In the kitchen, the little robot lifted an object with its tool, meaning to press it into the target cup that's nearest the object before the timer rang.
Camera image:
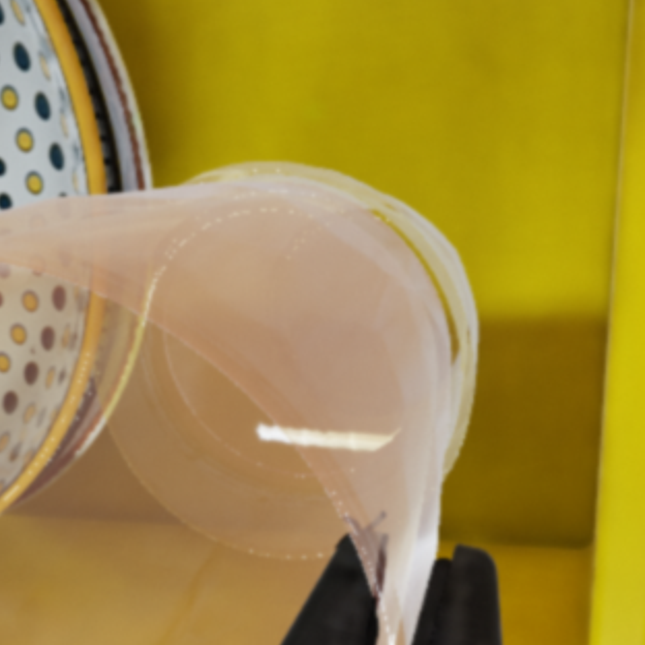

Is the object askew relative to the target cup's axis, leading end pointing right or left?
right

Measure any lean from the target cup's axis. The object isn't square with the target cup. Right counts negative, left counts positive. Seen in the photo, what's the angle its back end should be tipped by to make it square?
-1.8°

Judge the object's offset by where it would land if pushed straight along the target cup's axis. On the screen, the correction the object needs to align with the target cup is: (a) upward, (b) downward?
(b) downward

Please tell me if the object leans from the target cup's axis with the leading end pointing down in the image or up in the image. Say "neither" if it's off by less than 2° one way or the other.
up

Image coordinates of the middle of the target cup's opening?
[273, 376]

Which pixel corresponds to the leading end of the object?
[292, 350]

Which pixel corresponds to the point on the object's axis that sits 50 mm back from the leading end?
[184, 463]

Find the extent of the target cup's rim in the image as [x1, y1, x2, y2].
[102, 177, 462, 550]

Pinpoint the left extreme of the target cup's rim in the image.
[99, 367]

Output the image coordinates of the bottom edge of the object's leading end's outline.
[303, 494]

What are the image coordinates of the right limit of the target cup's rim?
[463, 385]

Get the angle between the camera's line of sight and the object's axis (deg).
27.2°

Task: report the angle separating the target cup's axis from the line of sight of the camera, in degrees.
22.1°

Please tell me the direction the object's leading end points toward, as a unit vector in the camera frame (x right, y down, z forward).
[0.26, -0.49, 0.83]

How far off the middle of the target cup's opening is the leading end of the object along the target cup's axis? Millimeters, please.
14.9 mm

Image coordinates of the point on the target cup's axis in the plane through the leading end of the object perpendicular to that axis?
[249, 391]

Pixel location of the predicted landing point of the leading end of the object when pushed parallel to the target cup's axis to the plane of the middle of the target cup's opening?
[313, 337]

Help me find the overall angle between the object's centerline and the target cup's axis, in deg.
9.0°
